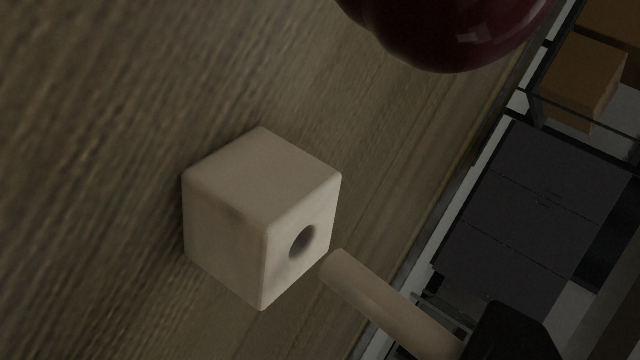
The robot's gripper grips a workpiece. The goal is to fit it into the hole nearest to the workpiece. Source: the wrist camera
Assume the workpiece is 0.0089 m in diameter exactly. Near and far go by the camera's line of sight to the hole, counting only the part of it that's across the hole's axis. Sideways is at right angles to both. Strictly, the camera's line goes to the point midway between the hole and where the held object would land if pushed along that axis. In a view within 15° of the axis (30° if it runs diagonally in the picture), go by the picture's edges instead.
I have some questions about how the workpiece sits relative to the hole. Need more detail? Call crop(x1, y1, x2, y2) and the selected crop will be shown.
crop(230, 110, 480, 360)
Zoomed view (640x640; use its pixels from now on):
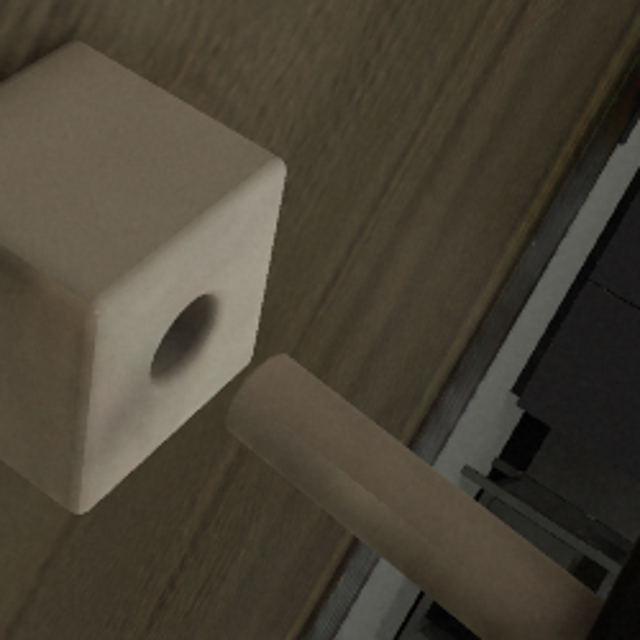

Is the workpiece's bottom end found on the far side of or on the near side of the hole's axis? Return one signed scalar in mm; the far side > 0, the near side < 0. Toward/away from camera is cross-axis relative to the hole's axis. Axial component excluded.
-3

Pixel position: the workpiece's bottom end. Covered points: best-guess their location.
(255, 391)

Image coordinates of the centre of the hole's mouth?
(187, 341)

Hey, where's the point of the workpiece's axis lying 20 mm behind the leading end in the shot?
(424, 525)

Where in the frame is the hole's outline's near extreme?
(170, 330)

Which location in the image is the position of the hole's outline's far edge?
(203, 352)

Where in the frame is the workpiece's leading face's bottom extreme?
(226, 429)

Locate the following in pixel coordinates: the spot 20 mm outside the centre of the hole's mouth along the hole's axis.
(354, 453)

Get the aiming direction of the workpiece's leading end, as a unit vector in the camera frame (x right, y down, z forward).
[-0.73, -0.52, 0.44]

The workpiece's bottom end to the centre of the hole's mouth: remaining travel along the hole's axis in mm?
10 mm

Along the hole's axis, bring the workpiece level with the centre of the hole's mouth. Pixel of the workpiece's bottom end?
(174, 336)
